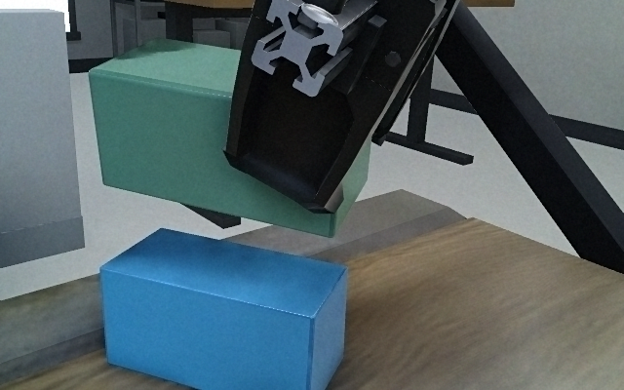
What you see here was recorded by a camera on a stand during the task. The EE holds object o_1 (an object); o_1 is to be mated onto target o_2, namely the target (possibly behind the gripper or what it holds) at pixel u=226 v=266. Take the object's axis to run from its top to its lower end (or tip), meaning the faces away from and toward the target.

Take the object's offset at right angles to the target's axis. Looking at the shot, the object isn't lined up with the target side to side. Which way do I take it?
Left

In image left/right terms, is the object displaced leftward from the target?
No

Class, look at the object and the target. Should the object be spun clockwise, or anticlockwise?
clockwise

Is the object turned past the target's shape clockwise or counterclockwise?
counterclockwise

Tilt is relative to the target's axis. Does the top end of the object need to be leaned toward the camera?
No

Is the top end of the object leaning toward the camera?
Yes

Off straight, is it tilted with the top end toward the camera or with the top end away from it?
Top toward
